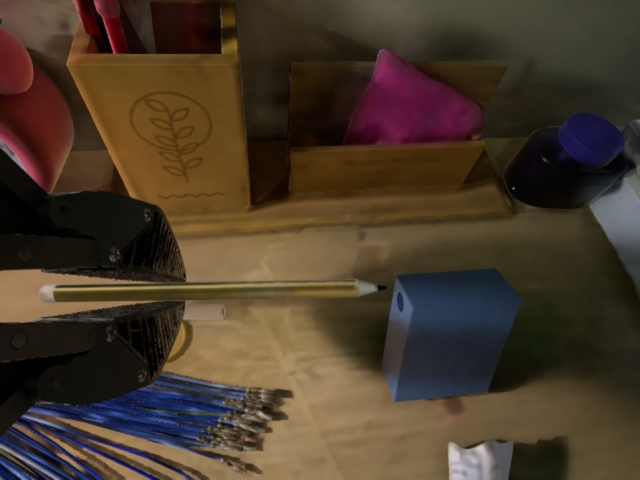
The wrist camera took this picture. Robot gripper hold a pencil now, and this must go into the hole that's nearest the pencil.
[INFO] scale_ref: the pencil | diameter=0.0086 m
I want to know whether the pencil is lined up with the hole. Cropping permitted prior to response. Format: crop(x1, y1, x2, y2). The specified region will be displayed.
crop(320, 230, 420, 330)
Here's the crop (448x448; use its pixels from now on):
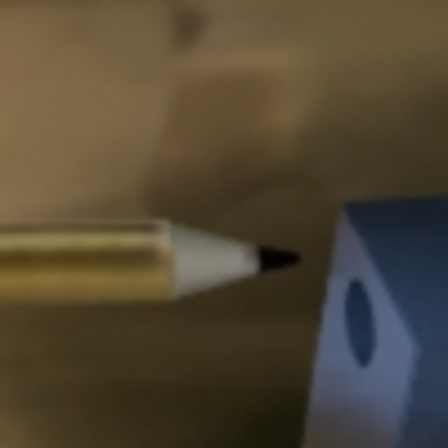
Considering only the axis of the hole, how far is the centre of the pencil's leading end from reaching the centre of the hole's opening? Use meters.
0.005 m
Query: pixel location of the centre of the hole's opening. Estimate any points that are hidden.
(359, 322)
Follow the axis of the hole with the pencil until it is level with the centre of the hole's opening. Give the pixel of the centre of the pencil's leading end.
(345, 255)
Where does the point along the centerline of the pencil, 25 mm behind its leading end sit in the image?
(71, 262)
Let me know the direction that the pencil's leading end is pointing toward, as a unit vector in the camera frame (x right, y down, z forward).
[1.00, -0.01, 0.03]
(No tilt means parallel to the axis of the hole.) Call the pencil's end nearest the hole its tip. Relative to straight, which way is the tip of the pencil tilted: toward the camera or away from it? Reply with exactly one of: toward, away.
toward
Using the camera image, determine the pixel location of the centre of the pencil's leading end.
(301, 258)
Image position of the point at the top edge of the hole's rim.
(355, 278)
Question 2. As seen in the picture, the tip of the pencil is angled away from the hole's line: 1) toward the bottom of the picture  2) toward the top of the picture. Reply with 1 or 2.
1
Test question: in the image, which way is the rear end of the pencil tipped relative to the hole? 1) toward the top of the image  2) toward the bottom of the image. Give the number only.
1
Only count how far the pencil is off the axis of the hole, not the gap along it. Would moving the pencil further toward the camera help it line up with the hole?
Yes
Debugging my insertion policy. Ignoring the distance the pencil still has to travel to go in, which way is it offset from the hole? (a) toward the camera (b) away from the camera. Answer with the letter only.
b
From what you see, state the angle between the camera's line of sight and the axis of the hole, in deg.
71°
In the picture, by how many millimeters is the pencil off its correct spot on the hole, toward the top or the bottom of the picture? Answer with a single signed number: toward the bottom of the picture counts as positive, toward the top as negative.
-7 mm
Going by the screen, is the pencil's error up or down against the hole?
The error is up on the screen.
